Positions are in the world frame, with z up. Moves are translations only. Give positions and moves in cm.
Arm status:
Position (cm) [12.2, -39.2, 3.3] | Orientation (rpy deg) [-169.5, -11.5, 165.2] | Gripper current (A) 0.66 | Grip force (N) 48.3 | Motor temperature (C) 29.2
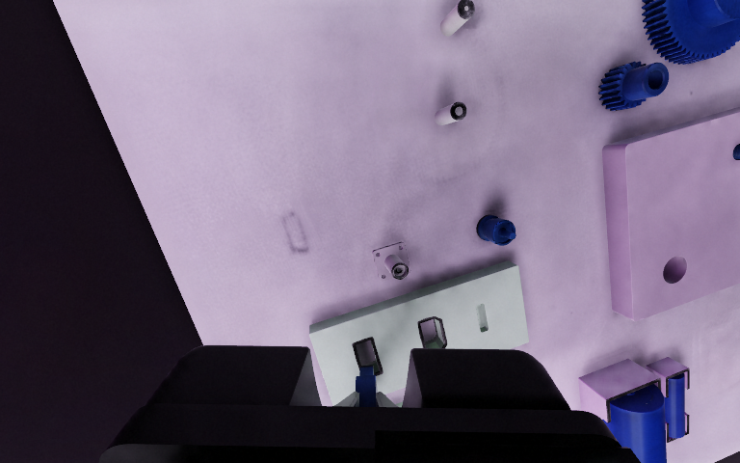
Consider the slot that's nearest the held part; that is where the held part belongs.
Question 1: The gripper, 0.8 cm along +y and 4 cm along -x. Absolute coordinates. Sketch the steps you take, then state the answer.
Now at [12.2, -39.2, 3.3]
Move by [-4.0, 0.8, 0.0]
x: 12.2 - 4.0 = 8.2
y: -39.2 + 0.8 = -38.4
z: 3.3 + 0.0 = 3.3
Final answer: [8.2, -38.4, 3.3]

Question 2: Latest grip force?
48.3 N

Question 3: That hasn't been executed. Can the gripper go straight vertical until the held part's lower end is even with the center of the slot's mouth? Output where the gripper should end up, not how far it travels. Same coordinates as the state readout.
[12.2, -39.2, 2.8]
